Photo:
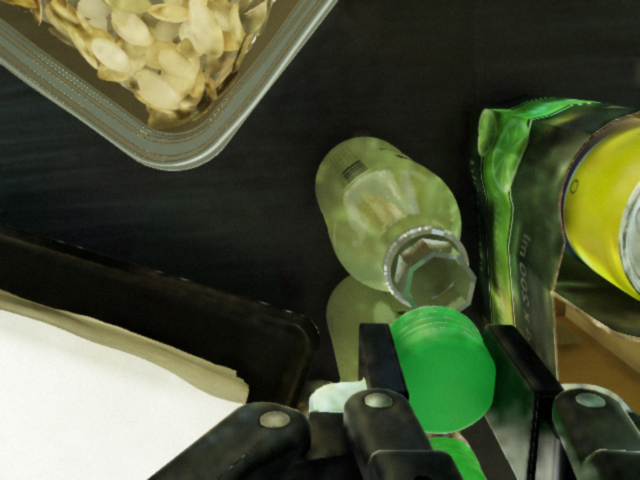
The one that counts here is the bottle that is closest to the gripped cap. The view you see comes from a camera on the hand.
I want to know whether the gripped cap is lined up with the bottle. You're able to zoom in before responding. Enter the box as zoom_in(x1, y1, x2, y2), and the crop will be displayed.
zoom_in(300, 230, 510, 440)
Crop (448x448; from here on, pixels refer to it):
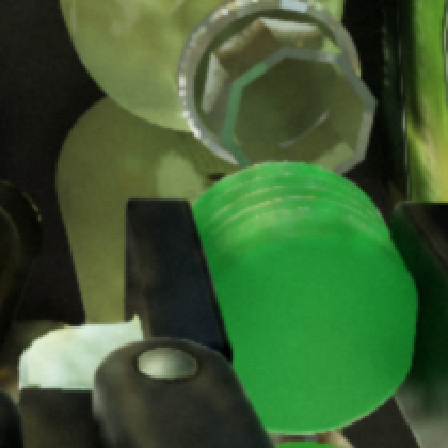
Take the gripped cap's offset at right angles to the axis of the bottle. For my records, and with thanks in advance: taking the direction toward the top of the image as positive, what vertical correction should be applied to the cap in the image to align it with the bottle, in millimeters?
+9.8 mm
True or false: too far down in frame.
True
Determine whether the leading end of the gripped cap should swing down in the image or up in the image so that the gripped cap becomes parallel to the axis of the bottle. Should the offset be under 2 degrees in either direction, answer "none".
Down
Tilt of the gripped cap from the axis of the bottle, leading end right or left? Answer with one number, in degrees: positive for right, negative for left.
+3
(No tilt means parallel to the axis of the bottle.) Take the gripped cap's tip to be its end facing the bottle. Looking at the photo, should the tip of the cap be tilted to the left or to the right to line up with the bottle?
To the left.
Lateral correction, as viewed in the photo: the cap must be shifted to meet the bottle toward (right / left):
Right
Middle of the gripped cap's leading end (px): (276, 258)
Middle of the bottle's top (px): (299, 121)
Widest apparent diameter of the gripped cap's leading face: 218 px
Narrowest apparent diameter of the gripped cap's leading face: 194 px
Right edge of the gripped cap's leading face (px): (384, 257)
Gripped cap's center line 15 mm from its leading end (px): (300, 321)
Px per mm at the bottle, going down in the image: 7.4
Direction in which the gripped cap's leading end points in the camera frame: [-0.02, -0.30, 0.95]
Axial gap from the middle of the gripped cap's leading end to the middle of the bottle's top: 20.5 mm
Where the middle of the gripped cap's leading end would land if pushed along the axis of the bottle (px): (241, 194)
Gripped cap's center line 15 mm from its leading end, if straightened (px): (307, 314)
